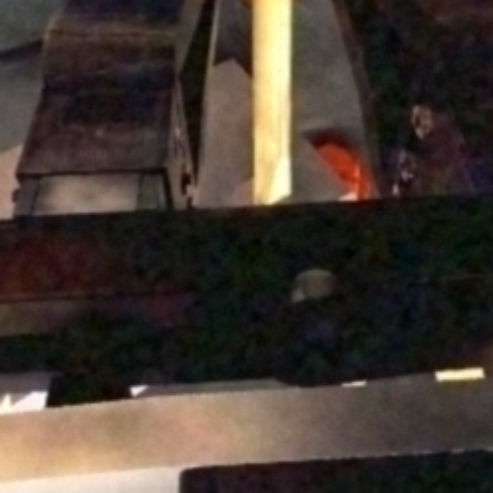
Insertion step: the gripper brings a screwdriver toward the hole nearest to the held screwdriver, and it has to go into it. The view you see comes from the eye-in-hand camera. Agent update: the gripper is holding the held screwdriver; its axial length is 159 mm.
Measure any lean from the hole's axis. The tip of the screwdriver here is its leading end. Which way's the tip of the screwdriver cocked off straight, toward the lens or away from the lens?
Toward

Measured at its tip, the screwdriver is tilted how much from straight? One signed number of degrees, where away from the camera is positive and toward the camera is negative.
-7°

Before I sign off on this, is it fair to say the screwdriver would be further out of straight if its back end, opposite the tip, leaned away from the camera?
Yes

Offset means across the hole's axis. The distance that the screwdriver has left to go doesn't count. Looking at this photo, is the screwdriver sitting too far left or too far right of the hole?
It's sitting too far right.

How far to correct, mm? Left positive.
5 mm

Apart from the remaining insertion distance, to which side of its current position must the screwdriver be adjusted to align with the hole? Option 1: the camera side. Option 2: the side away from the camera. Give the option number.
2

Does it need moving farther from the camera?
Yes.

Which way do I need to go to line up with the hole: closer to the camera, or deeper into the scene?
Deeper into the scene.
